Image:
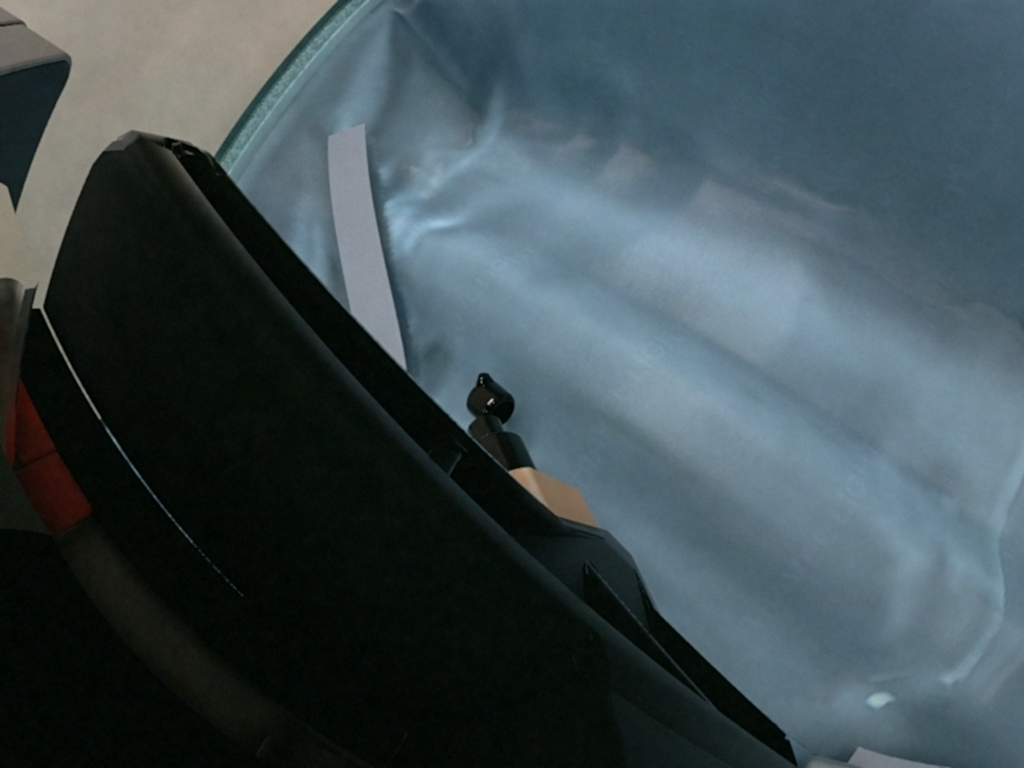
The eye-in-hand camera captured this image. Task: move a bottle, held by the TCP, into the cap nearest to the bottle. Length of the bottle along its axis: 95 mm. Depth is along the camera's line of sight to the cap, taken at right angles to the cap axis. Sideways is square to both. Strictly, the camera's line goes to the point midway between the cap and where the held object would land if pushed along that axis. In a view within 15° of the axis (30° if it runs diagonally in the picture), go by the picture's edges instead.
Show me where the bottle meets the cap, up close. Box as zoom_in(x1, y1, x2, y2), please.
zoom_in(410, 380, 530, 500)
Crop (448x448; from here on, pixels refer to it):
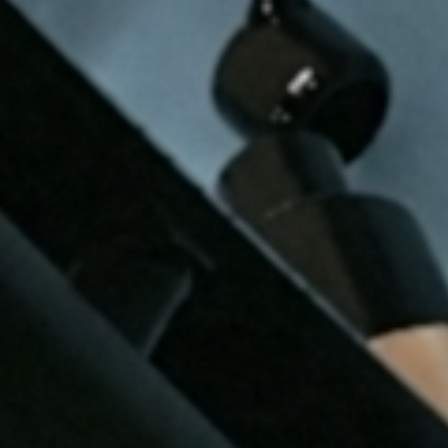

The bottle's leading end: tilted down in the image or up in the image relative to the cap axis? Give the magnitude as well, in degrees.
18 degrees up

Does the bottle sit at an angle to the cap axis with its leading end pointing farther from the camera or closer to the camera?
Farther

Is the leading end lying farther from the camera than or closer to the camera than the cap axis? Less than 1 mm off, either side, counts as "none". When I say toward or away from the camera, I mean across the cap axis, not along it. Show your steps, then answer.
Leading end at (276, 176), cap at (342, 128)
Gap along the axis ≈ 4.5 mm
Pushed straight in, it lands at (245, 147)
Its miss has a component of 59.1 px closer to the camera
Scale that way ≈ 6.14 px/mm
Offset = 59.1 / 6.14 = 9.6 mm
Answer: Closer
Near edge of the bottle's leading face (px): (244, 144)
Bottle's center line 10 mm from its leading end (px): (311, 262)
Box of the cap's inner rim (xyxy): [296, 79, 387, 176]
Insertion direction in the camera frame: [-0.64, -0.52, 0.56]
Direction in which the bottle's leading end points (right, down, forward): [-0.33, -0.65, 0.68]
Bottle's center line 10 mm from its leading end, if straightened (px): (348, 245)
